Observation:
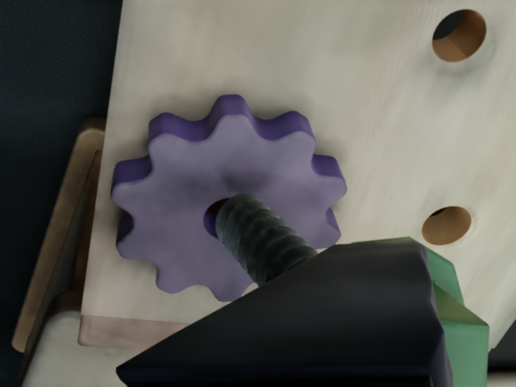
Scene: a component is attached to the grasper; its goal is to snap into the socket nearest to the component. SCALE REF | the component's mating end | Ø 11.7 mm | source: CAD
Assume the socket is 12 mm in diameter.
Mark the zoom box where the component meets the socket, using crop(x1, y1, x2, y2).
crop(110, 110, 380, 380)
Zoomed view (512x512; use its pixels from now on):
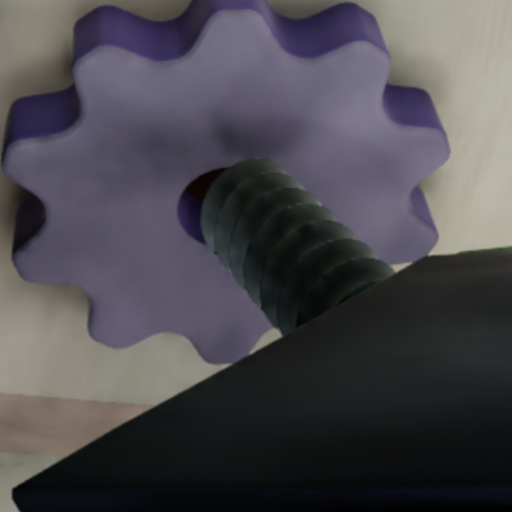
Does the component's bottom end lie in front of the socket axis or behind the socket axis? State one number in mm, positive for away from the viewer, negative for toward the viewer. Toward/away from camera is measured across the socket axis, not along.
-7.3
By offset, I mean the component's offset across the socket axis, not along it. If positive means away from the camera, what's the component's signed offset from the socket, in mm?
-7.3 mm
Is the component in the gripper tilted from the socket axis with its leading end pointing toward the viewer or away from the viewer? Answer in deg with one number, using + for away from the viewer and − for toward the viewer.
11
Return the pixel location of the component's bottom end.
(244, 199)
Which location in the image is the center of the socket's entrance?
(228, 209)
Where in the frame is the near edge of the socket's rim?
(222, 168)
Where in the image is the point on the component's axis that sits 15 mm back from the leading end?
(302, 260)
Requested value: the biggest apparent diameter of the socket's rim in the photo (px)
102
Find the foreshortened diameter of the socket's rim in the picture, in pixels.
78
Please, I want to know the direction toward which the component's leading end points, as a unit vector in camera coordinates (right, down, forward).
[-0.41, -0.37, 0.84]
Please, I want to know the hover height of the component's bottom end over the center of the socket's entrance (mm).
7.7
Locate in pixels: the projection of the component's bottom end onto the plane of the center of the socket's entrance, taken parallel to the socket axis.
(237, 157)
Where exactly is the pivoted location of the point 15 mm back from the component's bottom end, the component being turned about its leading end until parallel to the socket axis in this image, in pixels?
(259, 294)
